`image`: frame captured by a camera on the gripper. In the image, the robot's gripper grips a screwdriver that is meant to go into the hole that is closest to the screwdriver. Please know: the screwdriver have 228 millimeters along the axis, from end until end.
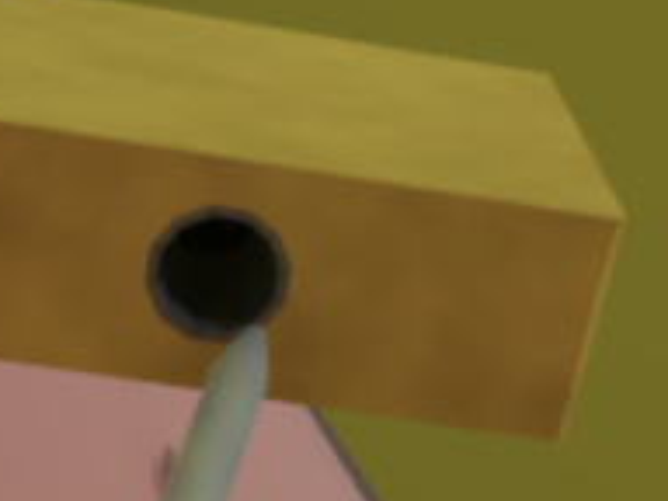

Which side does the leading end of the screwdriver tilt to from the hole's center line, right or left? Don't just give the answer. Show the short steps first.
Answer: Leading end at [254, 334]
10 mm back along its center line: [232, 396]
If it were straight, that would be at [262, 391]
The difference has a component of 30.9 px left
At about 14.3 px/mm, that's 30.9 / 14.3 = 2.2 mm
Its rear end leans asin(2.2 / 10) = 13° that way, so its leading end points right
Final answer: Right
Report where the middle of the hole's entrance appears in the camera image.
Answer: [218, 275]
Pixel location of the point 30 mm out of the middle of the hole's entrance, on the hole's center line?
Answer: [237, 453]
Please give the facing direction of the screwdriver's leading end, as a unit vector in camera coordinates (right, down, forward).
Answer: [0.17, -0.57, 0.81]
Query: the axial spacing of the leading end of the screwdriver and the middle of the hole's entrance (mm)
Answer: 3.9 mm
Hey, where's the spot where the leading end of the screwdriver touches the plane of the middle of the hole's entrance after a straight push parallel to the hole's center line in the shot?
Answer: [251, 313]
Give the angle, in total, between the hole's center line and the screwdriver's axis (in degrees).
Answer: 13 degrees
